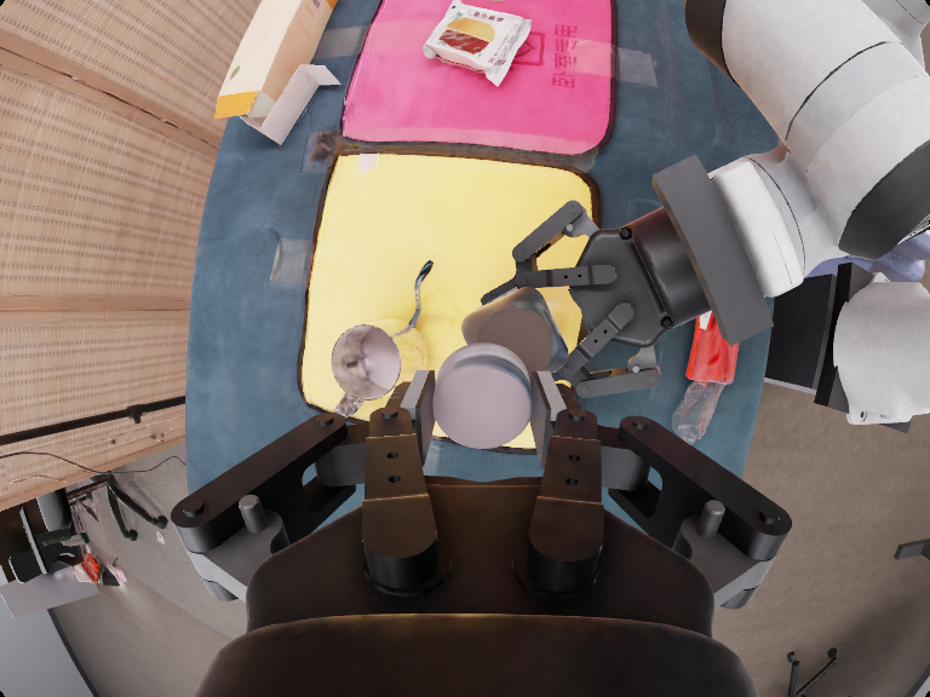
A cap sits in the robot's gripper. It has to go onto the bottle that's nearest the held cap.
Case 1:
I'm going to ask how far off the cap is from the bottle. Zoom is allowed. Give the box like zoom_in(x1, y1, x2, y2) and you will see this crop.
zoom_in(340, 270, 590, 520)
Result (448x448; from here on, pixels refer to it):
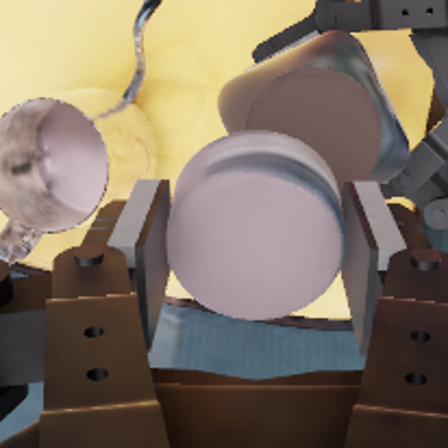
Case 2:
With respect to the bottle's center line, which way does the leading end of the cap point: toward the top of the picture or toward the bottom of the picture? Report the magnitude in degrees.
up, 20 degrees
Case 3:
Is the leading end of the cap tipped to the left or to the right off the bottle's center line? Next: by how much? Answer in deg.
left, 5 degrees
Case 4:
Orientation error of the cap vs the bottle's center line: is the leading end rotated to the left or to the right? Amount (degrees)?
left, 5 degrees
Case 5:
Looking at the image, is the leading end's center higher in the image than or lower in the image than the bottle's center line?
lower
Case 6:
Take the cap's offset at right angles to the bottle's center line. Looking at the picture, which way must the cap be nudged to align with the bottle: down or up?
Up
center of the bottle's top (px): (313,138)
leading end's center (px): (256,205)
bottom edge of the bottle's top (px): (312,202)
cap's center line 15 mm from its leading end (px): (256,239)
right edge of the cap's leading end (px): (339,203)
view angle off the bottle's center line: 3 degrees
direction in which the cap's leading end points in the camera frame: [0.05, -0.40, 0.91]
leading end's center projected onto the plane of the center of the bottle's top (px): (259,201)
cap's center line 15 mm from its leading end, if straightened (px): (249,216)
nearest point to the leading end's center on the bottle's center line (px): (312,140)
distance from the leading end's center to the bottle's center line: 20 mm
